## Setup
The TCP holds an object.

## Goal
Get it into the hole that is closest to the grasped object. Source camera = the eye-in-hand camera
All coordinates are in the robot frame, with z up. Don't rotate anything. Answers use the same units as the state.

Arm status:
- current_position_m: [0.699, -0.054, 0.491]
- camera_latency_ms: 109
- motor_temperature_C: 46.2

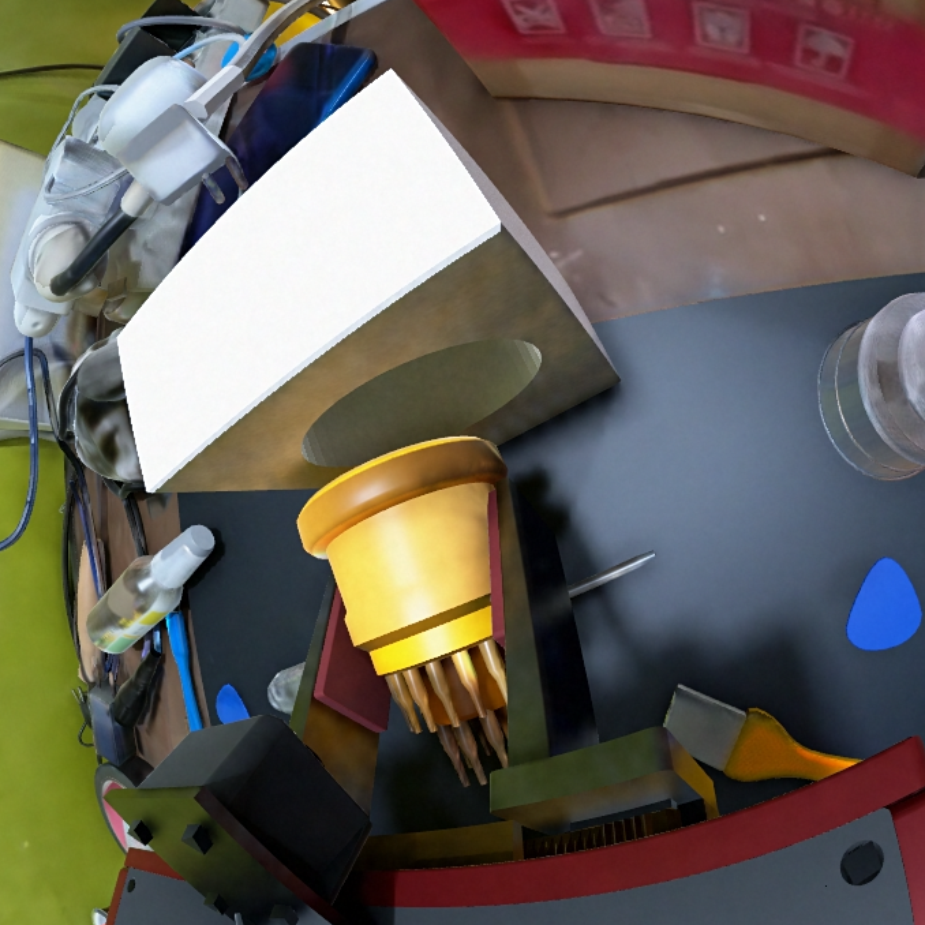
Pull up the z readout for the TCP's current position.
0.491 m
